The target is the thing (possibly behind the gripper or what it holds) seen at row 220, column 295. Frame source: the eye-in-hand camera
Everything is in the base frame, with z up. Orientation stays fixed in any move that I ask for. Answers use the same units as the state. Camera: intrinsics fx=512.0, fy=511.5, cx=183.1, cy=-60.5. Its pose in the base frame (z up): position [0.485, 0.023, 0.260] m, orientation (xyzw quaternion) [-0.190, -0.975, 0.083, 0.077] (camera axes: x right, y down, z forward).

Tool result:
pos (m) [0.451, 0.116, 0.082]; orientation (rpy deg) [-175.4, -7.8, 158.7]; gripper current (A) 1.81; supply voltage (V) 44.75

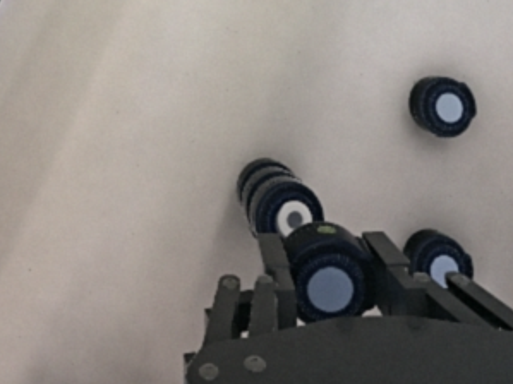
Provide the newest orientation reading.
[-175.4, -7.8, 158.7]
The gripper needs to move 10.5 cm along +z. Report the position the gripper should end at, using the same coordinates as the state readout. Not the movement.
[0.451, 0.116, 0.187]
